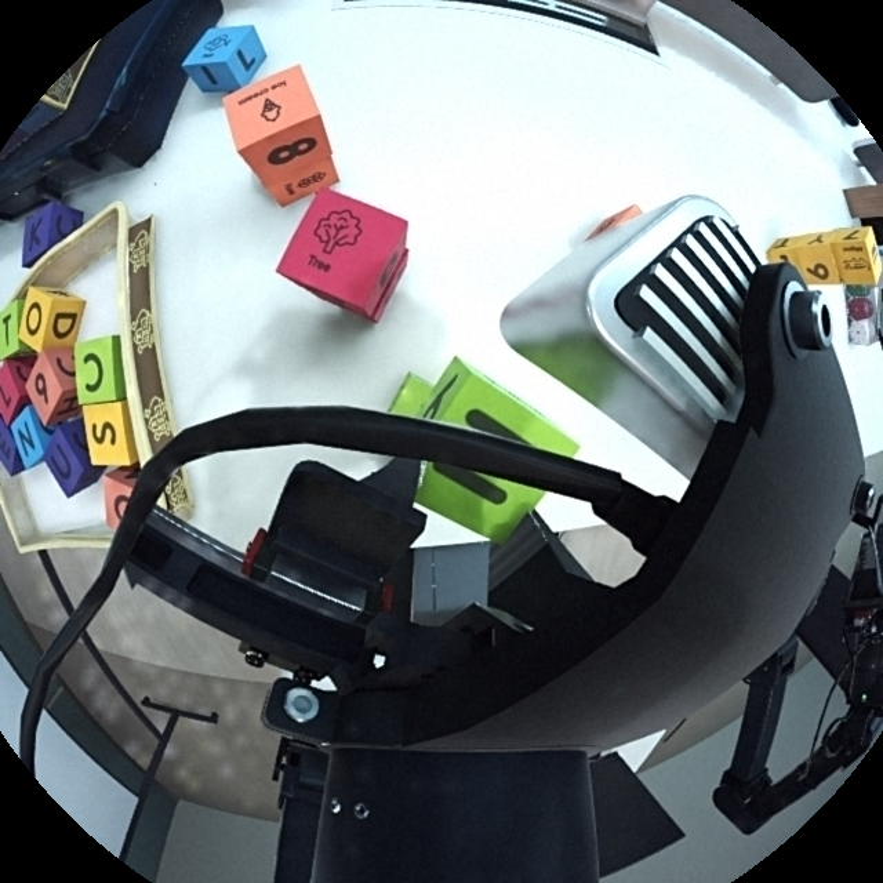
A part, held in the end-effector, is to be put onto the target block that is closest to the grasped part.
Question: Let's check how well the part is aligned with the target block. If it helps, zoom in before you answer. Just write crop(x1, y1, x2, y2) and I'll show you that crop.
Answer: crop(340, 330, 580, 570)
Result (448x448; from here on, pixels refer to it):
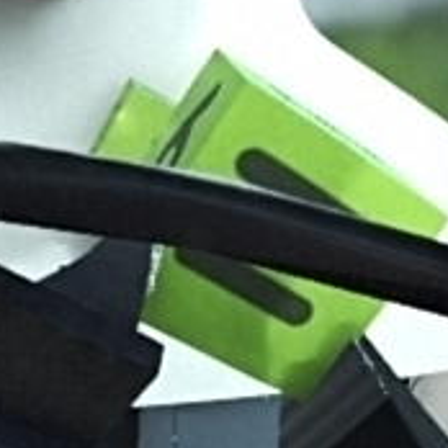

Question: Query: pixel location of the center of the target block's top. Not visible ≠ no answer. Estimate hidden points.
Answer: x=163, y=184

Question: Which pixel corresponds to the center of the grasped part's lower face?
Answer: x=243, y=180

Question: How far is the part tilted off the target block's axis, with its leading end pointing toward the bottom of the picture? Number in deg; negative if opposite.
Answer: -5.5

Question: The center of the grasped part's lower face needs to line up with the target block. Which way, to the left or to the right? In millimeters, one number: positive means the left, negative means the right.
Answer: 15.6

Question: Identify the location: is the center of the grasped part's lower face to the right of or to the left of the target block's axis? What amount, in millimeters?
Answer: Right, 15.6 mm

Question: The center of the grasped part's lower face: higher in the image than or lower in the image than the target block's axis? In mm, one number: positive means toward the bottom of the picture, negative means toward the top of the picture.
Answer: -13.9

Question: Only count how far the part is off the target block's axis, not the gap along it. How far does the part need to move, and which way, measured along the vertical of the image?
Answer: 13.9 mm toward the bottom

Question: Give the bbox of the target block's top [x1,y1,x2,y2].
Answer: [64, 84, 262, 277]

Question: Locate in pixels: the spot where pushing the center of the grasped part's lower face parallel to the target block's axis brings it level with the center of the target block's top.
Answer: x=209, y=142

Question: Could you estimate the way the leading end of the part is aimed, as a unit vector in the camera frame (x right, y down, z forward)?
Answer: [-0.08, -0.35, 0.94]

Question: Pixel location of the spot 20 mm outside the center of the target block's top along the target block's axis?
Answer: x=168, y=198

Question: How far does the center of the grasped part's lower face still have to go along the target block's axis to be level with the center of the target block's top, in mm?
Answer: Hard to tell when looking along the axis: about 41 to 65 mm. A side view would settle it.
